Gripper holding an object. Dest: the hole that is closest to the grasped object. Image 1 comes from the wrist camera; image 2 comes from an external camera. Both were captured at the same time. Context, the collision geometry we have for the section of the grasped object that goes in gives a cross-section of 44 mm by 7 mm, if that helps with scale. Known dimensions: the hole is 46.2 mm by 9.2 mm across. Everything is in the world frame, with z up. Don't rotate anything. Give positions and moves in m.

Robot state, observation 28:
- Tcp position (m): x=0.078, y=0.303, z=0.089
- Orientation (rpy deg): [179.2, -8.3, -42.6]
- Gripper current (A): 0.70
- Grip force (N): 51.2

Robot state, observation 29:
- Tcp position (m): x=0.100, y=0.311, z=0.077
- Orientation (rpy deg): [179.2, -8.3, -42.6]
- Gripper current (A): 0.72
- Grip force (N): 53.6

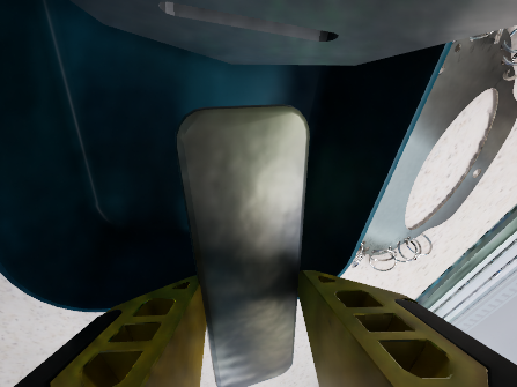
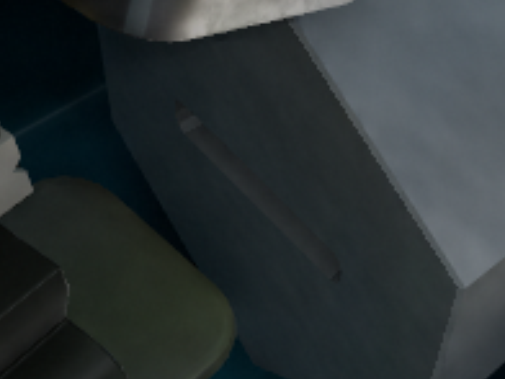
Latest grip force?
53.6 N
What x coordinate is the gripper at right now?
0.100
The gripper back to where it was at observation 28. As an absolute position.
x=0.078, y=0.303, z=0.089
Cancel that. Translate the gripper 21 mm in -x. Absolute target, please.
x=0.079, y=0.311, z=0.077
